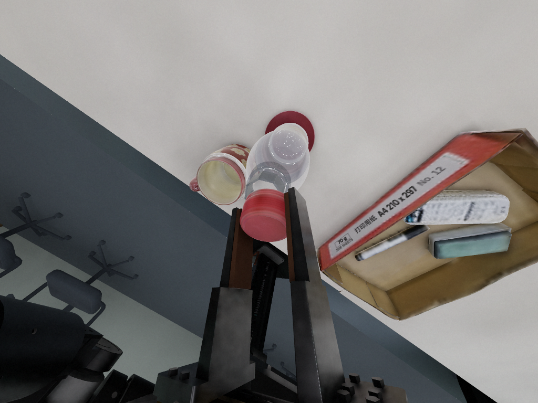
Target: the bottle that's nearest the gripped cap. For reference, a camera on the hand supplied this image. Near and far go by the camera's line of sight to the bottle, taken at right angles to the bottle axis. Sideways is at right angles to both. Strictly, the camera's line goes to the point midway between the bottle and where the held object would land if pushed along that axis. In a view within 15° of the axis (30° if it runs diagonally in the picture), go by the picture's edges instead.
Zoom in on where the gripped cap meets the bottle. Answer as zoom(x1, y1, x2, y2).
zoom(200, 140, 310, 250)
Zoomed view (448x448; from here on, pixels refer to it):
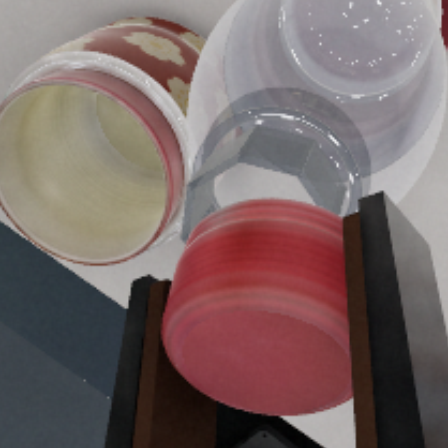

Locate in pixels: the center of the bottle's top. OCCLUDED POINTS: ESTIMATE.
(256, 231)

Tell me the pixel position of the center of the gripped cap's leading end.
(282, 271)

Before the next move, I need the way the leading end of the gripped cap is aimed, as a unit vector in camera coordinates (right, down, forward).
[0.13, -0.71, 0.70]

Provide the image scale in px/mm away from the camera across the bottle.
5.3

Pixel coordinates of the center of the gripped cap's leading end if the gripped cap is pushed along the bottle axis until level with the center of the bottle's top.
(288, 255)

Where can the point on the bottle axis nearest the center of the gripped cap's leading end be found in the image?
(248, 246)

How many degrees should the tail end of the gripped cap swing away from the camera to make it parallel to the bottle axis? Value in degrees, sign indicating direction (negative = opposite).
-14

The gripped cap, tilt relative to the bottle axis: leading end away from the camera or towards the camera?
towards

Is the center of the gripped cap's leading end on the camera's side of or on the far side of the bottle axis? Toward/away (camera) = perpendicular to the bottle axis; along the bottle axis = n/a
far side

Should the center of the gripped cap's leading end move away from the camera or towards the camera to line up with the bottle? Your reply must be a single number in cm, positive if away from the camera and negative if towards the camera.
-0.18
